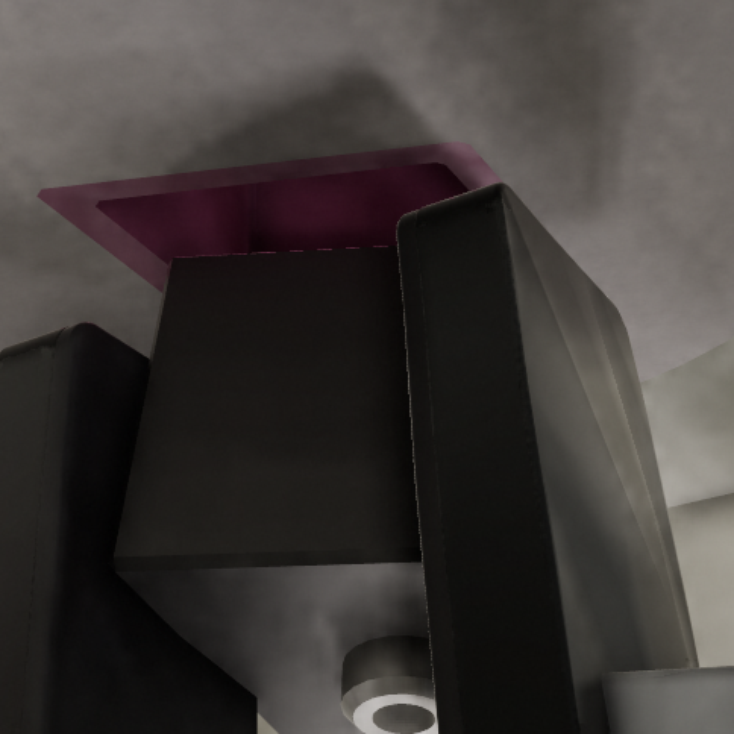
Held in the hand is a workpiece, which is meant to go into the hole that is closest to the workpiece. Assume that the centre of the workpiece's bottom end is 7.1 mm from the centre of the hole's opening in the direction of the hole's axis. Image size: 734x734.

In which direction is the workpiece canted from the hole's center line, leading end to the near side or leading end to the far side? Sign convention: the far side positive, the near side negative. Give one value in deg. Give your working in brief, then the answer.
If it were straight, the workpiece would be seen about 65° from end-on
It's seen about 51° from end-on
Its rear end leans 65 - 51 = 14° to the near side, so its leading end points to the far side
Answer: 14

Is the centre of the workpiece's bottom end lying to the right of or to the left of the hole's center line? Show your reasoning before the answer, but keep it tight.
Leading end at (404, 335), hole at (343, 249)
Gap along the axis ≈ 7.1 mm
Pushed straight in, it lands at (397, 255)
Its miss has a component of 52.7 px right
Scale that way ≈ 12.17 px/mm
Offset = 52.7 / 12.17 = 4.3 mm
Answer: Right

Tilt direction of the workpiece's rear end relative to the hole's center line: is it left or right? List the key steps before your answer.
Leading end at (404, 335)
20 mm back along its center line: (401, 579)
If it were straight, that would be at (428, 607)
The difference has a component of 25.4 px left
At about 14.68 px/mm, that's 25.4 / 14.68 = 1.7 mm
Its rear end leans asin(1.7 / 20) = 5° that way, so its leading end points right
Answer: Left

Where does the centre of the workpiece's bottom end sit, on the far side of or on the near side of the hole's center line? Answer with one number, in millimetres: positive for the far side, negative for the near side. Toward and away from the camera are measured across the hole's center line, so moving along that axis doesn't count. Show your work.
Leading end at (404, 335), hole at (343, 249)
Gap along the axis ≈ 7.1 mm
Pushed straight in, it lands at (397, 255)
Its miss has a component of 9.8 px to the far side
Scale that way ≈ 5.89 px/mm
Offset = 9.8 / 5.89 = 1.7 mm
Answer: 1.7

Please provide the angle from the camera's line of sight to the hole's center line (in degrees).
62
